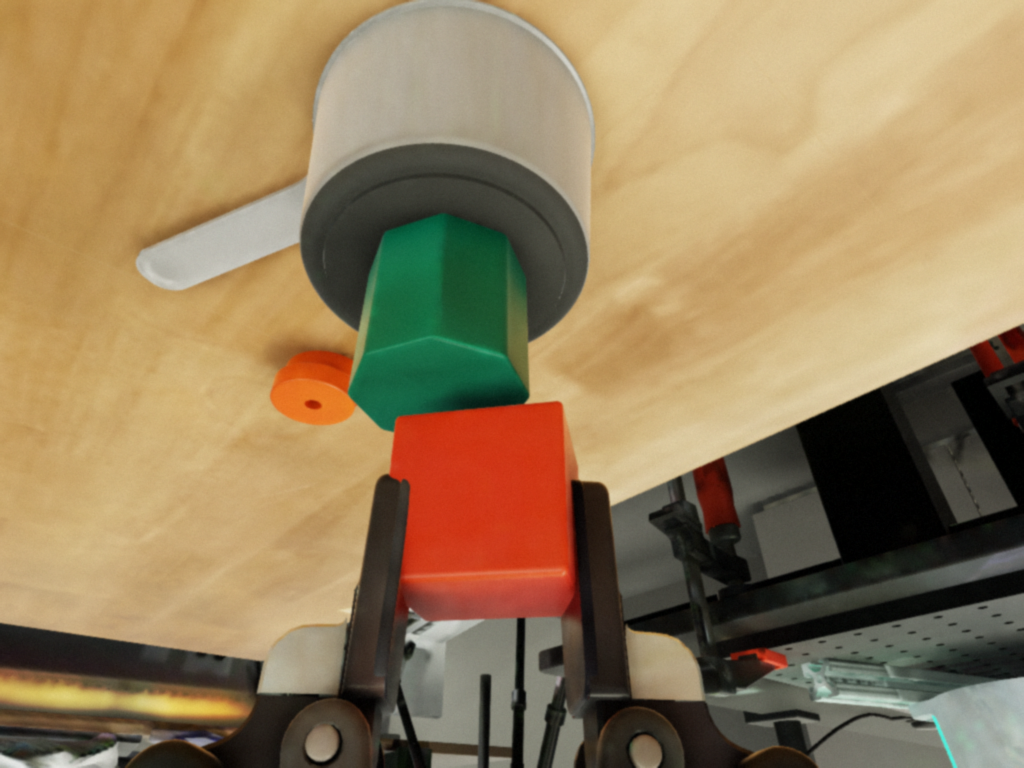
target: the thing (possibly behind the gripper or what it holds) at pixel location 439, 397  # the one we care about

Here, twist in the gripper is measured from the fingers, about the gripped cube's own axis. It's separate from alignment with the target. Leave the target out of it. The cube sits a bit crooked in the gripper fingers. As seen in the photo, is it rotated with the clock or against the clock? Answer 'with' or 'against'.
against

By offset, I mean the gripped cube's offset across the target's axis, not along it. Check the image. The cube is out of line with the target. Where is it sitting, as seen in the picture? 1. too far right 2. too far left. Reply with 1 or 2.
1

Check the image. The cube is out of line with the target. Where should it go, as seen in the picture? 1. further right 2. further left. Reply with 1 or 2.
2

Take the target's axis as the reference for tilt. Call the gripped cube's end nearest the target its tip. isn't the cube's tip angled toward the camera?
yes
